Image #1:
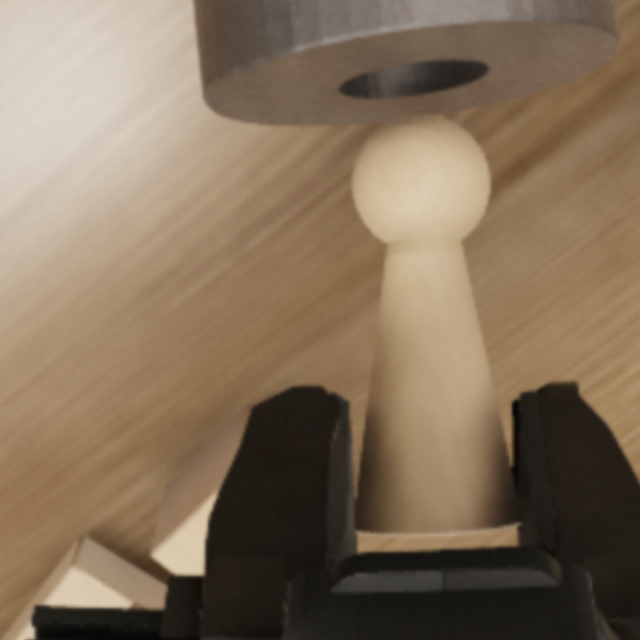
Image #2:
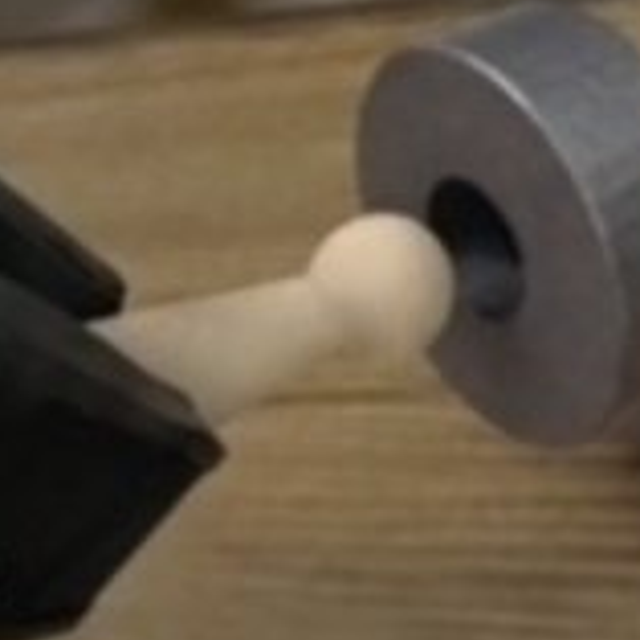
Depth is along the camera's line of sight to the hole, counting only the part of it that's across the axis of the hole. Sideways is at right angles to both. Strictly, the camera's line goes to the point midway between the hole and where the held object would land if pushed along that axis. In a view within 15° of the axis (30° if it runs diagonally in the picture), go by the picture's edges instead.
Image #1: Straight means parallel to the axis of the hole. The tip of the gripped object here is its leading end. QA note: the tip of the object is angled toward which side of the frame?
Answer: Right
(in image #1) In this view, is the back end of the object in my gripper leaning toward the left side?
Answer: Yes
